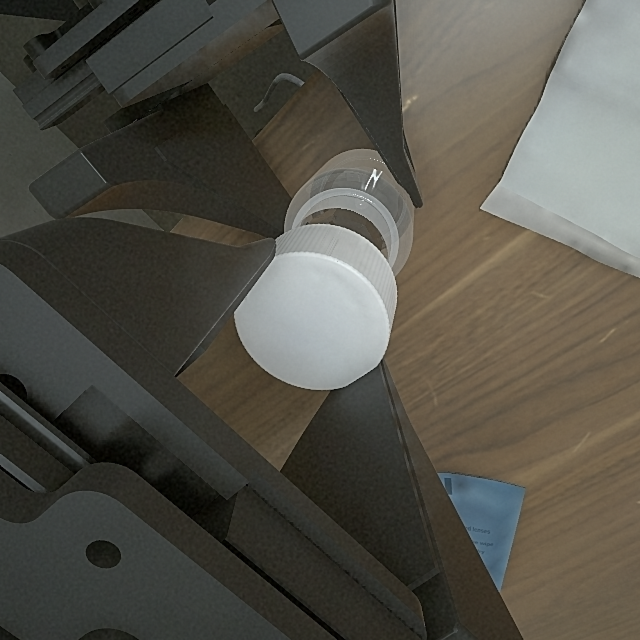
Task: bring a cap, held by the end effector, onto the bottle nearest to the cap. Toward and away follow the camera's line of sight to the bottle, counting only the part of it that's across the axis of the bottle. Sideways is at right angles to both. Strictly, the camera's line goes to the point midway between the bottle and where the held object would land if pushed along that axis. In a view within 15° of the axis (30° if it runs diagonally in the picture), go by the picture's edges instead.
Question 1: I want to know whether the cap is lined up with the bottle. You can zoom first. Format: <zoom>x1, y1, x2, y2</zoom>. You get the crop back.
<zoom>200, 160, 470, 430</zoom>
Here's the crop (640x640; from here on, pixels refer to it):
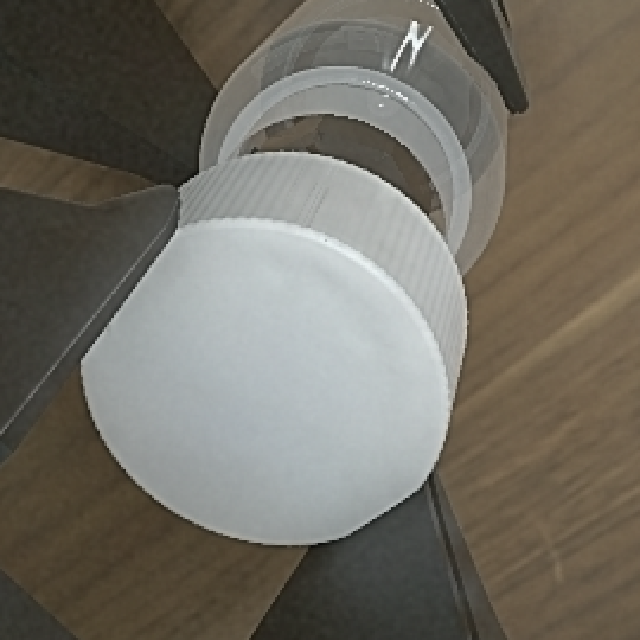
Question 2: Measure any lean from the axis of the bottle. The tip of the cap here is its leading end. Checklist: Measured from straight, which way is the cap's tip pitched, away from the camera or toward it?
The tip is pitched 5° toward the camera.
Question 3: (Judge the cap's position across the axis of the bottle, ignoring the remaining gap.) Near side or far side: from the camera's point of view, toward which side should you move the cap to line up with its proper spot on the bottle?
Far side
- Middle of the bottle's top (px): [326, 229]
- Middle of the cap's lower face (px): [296, 312]
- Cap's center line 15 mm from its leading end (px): [265, 381]
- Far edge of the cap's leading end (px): [242, 439]
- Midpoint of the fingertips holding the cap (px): [267, 371]
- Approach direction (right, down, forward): [0.17, -0.43, 0.89]
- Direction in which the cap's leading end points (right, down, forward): [0.21, -0.50, 0.84]
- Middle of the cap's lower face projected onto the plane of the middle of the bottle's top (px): [336, 219]
